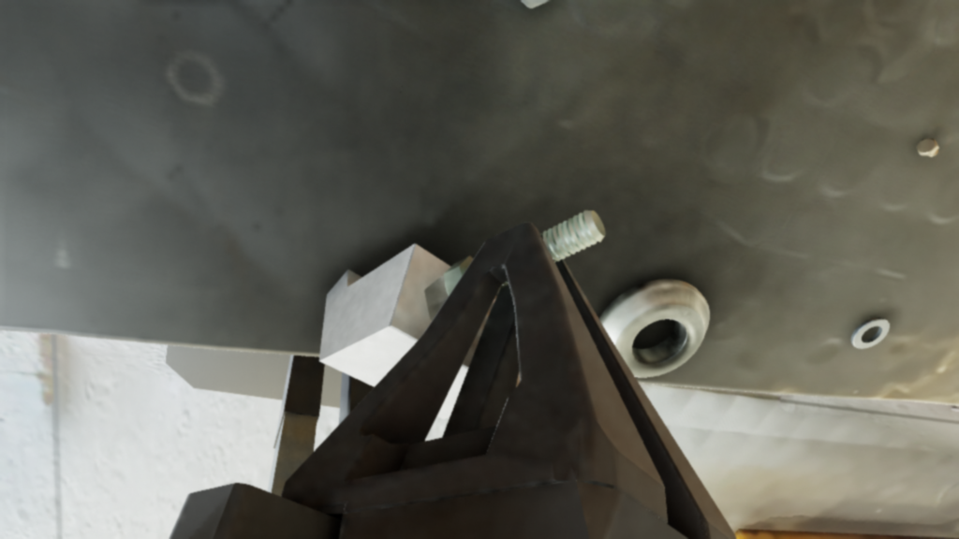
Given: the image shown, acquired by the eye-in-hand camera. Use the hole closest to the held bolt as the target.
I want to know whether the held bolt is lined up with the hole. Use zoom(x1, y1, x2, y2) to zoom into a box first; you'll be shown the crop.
zoom(350, 100, 630, 380)
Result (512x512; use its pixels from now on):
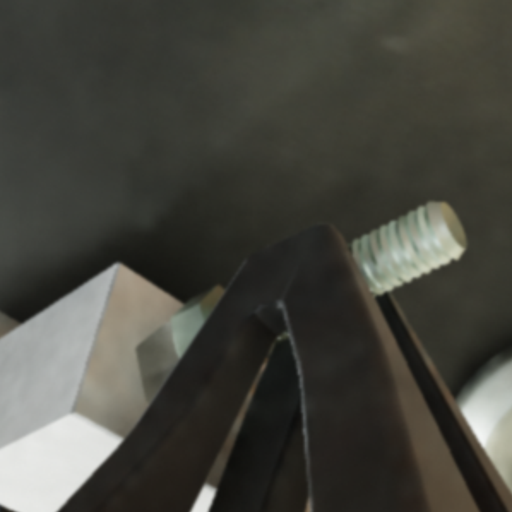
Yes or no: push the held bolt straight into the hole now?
No. Swing the held bolt's rear end 14.2 degrees towards the camera, pivoting on its leading end. Move the held bolt 2 mm down in the image. Then slide it straight in.
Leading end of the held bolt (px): [200, 349]
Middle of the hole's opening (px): [178, 373]
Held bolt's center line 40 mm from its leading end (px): [433, 235]
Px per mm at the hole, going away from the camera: 4.7
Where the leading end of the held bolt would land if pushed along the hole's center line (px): [173, 362]
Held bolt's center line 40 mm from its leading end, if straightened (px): [404, 248]
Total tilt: 14.2 degrees
